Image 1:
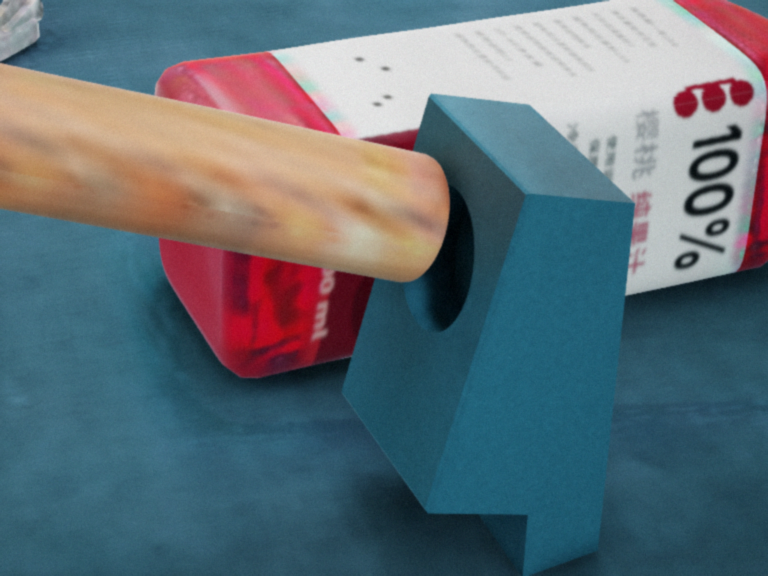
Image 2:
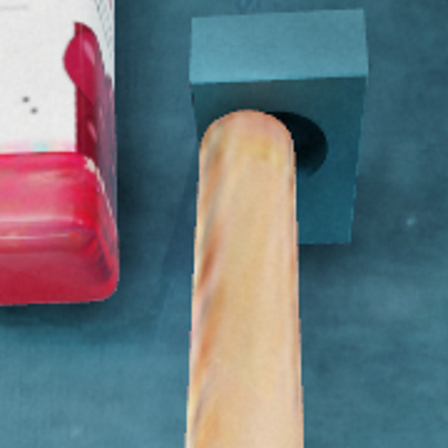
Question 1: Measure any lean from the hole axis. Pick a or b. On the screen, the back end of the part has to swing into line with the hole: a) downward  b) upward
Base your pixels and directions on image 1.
a
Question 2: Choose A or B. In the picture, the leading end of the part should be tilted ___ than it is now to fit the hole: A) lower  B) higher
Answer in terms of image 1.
B
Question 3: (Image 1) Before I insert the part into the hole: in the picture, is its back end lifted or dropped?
Lifted
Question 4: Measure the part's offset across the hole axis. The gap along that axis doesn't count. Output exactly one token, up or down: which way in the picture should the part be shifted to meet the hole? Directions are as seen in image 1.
down
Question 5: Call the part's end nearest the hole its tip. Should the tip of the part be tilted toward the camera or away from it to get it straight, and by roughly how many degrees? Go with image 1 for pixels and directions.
Toward the camera, 3°
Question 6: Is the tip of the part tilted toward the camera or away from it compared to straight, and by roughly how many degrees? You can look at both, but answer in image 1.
Away from the camera, 3°
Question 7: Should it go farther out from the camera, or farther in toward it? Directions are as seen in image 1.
Farther in toward the camera, 5.4 mm.
